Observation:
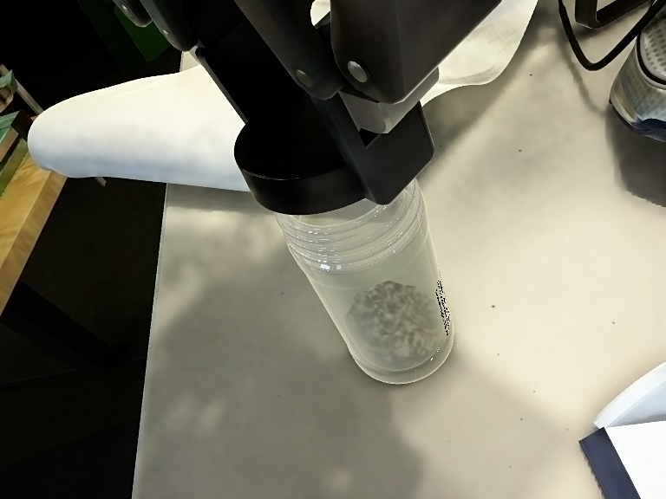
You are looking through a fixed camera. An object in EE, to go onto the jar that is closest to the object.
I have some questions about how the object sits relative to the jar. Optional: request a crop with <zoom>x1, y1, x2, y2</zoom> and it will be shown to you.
<zoom>220, 70, 480, 330</zoom>
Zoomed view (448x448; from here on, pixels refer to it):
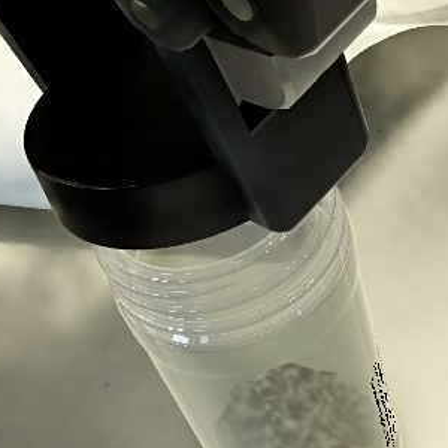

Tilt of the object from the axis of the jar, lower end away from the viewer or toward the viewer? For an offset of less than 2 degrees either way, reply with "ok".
toward

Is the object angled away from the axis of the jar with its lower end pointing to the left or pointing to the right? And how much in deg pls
left, 1.9 degrees
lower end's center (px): (186, 151)
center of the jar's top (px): (202, 187)
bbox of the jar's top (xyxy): [90, 108, 320, 278]
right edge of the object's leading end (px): (323, 99)
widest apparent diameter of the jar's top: 241 px
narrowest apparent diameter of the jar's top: 154 px
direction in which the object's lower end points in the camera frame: [0.29, 0.68, 0.67]
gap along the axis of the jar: 8.5 mm
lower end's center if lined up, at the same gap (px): (188, 151)
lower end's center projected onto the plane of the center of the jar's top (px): (201, 187)
